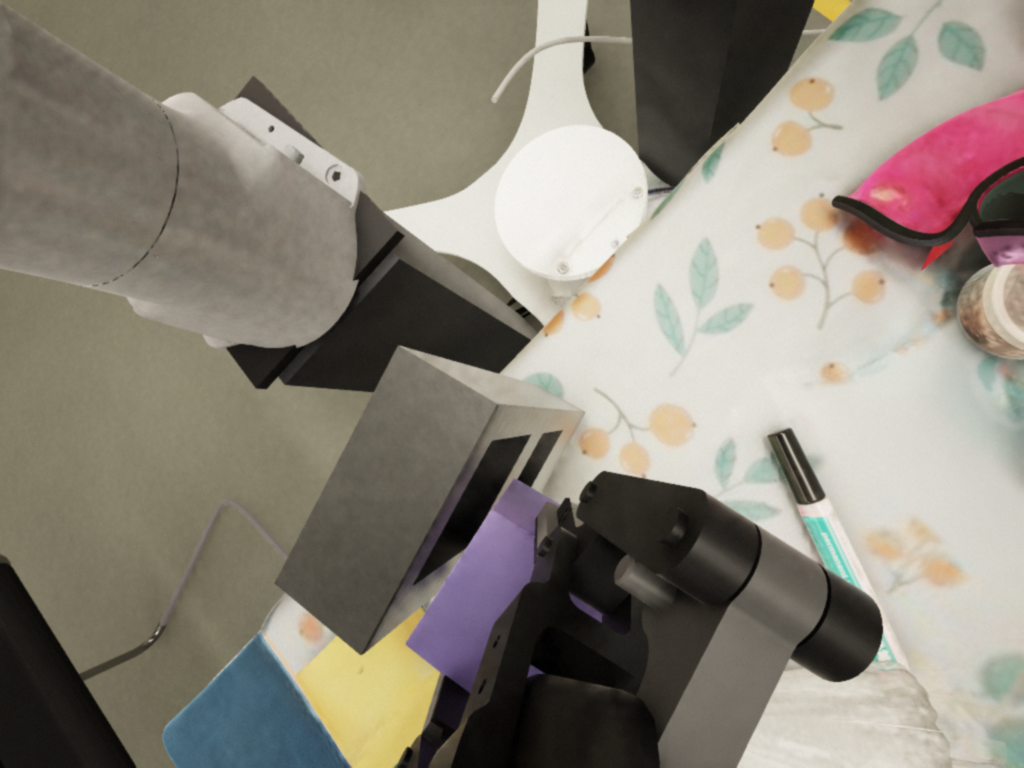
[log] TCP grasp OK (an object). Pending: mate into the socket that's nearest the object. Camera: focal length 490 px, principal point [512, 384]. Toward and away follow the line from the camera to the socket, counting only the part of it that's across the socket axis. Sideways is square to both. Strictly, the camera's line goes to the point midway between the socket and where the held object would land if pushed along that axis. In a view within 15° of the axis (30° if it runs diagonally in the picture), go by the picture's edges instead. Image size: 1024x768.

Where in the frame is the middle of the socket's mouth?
[479, 500]
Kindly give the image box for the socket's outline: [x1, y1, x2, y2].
[412, 434, 531, 586]
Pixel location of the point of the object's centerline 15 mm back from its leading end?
[502, 575]
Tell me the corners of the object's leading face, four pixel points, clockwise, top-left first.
[514, 476], [449, 578], [403, 644], [490, 509]
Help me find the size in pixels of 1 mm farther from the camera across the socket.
0.6
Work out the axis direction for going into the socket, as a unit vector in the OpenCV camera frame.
[-0.84, -0.48, 0.27]
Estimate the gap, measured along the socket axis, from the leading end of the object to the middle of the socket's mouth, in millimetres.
6.8
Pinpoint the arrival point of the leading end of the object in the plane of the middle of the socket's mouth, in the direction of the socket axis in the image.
[450, 538]
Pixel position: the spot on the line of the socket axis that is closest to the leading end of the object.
[494, 510]
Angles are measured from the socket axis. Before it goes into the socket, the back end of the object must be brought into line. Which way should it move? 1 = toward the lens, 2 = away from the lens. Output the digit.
1
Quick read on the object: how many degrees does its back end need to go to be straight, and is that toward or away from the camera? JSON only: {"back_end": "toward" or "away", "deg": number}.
{"back_end": "toward", "deg": 9}
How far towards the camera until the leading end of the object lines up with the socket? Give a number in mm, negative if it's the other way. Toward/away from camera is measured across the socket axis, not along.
-5.6
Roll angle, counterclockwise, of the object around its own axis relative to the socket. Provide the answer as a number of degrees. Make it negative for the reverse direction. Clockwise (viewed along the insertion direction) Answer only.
0
